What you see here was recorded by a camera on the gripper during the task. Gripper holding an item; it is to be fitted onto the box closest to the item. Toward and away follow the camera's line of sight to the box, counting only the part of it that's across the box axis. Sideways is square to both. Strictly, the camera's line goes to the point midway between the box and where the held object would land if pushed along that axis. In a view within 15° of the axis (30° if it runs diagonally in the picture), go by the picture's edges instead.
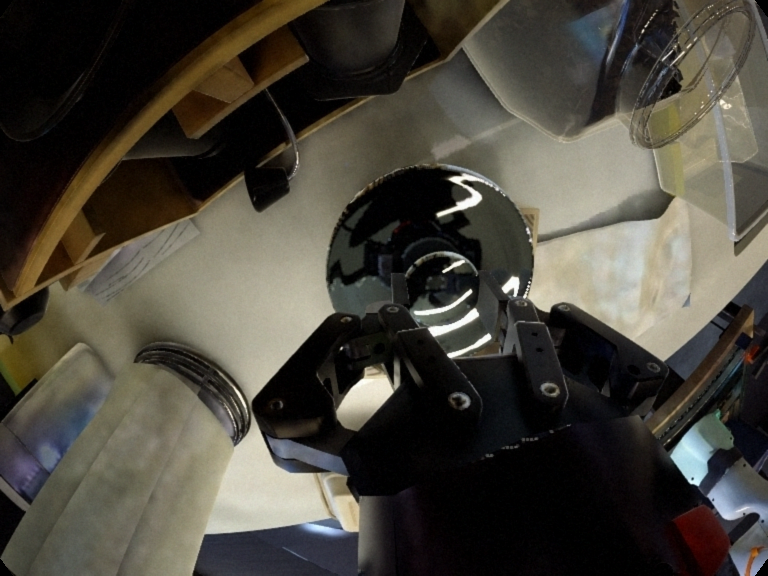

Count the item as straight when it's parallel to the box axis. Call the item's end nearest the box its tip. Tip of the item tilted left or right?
Right
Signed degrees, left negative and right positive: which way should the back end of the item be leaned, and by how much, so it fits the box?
+2°
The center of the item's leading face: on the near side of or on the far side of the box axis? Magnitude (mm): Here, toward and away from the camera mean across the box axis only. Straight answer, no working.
Near side, 34.1 mm
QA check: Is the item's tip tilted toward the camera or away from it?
The tip is tilted 2° away from the camera.
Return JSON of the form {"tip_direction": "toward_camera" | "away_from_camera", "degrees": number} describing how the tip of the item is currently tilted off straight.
{"tip_direction": "away_from_camera", "degrees": 2}
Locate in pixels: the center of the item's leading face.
[430, 267]
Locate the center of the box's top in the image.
[448, 300]
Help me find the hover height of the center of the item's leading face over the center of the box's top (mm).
14.5 mm
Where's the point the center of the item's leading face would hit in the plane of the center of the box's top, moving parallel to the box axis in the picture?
[426, 260]
